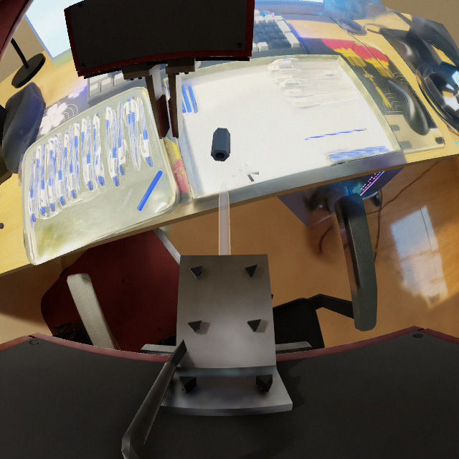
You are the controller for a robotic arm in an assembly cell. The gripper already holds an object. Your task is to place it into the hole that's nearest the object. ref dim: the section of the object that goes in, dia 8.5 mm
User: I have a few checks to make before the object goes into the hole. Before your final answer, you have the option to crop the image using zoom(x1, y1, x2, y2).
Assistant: zoom(180, 140, 280, 240)
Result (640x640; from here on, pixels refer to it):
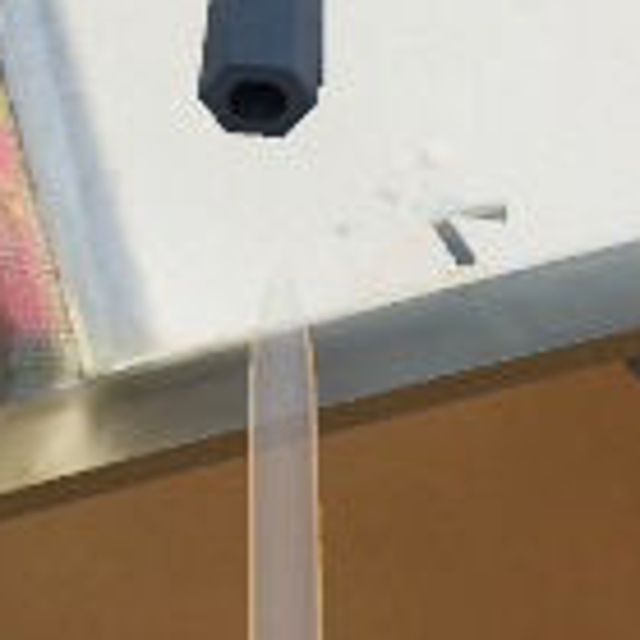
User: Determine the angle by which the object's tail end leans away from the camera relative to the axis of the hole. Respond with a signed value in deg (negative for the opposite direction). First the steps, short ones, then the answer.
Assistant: If it were straight, the object would be seen about 52° from end-on
It's seen about 52° from end-on
Its tail end leans 52 - 52 = 0°
So: 0
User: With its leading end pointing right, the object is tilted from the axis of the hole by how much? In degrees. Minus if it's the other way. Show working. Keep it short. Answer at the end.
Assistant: Leading end at [280, 276]
50 mm back along its center line: [284, 598]
If it were straight, that would be at [262, 600]
The difference has a component of 22.0 px right
At about 8.2 px/mm, that's 22.0 / 8.2 = 2.7 mm
Its tail end leans asin(2.7 / 50) = 3° that way, so its leading end points left
So: -3
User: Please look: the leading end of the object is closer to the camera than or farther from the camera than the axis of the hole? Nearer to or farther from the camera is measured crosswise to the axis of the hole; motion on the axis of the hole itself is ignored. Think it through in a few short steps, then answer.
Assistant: Leading end at [280, 276], hole at [257, 101]
Gap along the axis ≈ 36.5 mm
Pushed straight in, it lands at [291, 93]
Its miss has a component of 10.4 px closer to the camera
Scale that way ≈ 4.46 px/mm
Offset = 10.4 / 4.46 = 2.3 mm
So: Closer
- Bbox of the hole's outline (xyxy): [227, 80, 287, 121]
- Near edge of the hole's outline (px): [258, 80]
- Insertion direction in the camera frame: [0.03, -0.90, 0.44]
